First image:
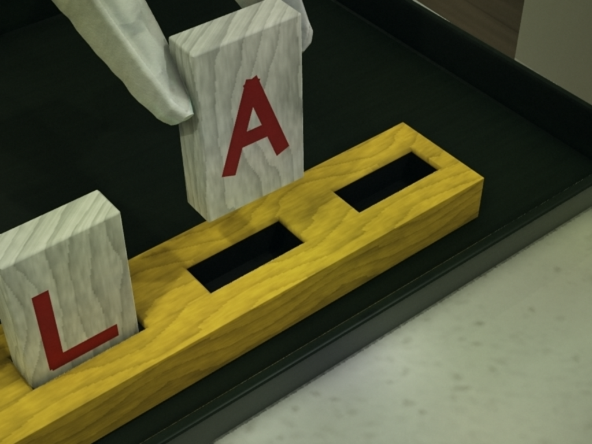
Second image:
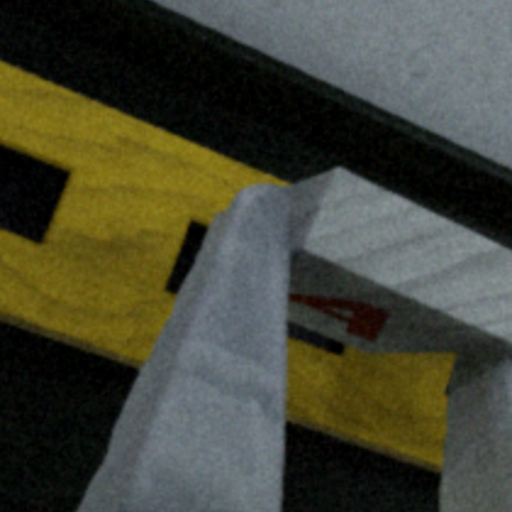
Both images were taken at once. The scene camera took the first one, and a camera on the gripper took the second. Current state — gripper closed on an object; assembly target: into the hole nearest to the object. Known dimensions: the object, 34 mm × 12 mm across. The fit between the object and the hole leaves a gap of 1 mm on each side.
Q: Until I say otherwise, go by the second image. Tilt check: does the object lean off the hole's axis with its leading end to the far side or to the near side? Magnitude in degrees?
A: near side, 0.4°
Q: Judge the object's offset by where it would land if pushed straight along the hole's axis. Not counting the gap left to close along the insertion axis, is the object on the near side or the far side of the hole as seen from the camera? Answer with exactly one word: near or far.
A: near
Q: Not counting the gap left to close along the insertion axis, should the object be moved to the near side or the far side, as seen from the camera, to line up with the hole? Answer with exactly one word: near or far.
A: far
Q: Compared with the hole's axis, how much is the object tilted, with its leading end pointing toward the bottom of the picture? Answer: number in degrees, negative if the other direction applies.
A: -0.9
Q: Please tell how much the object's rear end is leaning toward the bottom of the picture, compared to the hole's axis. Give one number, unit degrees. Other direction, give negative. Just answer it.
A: +0.9
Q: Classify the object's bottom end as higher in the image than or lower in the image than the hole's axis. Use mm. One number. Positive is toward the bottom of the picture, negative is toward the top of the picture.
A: 0.0
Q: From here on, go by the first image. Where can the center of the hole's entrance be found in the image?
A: (245, 253)
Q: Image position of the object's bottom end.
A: (246, 190)
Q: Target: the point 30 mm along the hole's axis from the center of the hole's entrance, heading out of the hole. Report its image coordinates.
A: (242, 177)
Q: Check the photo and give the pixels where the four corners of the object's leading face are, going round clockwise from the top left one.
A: (186, 202), (281, 158), (305, 178), (209, 224)
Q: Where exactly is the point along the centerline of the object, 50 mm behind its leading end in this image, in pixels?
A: (237, 43)
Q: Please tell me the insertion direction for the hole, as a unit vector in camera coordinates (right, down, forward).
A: [0.00, 0.74, 0.67]
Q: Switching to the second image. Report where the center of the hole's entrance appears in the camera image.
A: (269, 289)
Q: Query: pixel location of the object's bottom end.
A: (293, 284)
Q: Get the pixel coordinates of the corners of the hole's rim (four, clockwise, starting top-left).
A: (191, 216), (368, 287), (344, 359), (163, 291)
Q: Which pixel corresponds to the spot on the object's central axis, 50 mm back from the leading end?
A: (415, 264)
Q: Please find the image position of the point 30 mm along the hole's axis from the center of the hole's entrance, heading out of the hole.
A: (324, 277)
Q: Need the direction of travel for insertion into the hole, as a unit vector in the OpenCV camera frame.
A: [-0.45, 0.12, 0.88]
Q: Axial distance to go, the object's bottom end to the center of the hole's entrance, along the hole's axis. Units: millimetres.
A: 22.9 mm
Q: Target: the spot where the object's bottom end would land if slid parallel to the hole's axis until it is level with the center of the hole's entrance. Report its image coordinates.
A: (254, 292)
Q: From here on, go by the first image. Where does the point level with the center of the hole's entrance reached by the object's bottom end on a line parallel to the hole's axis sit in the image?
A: (249, 246)
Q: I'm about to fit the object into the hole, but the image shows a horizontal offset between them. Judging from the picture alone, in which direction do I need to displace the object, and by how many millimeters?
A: Left, 1.1 mm.
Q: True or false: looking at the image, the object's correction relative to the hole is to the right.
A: False
